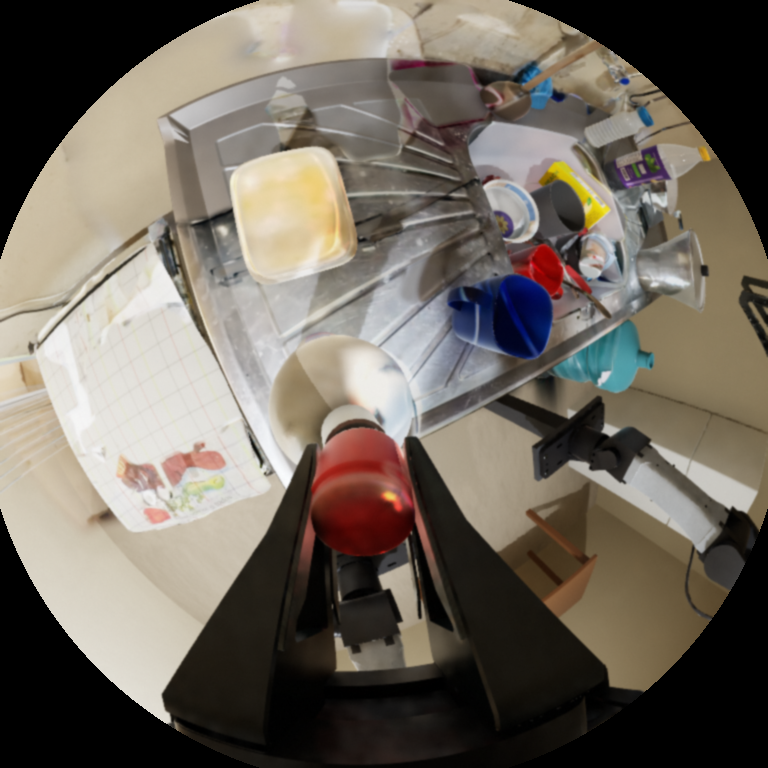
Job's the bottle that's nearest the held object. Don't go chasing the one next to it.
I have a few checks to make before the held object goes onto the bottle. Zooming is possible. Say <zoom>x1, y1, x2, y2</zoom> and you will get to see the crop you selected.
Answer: <zoom>270, 370, 450, 550</zoom>
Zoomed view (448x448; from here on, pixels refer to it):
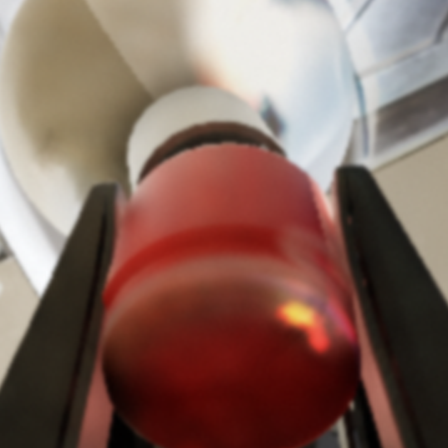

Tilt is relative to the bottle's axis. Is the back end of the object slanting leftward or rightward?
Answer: It slants leftward.

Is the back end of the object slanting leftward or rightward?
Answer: It slants leftward.

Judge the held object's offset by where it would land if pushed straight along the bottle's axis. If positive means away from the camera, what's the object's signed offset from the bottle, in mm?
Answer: +3.4 mm
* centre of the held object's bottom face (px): (228, 236)
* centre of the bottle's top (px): (216, 197)
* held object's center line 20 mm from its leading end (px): (231, 329)
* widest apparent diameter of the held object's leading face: 211 px
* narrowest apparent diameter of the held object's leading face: 179 px
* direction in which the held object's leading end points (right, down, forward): [-0.08, -0.24, 0.97]
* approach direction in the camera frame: [-0.26, -0.21, 0.94]
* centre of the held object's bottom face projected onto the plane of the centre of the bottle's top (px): (221, 219)
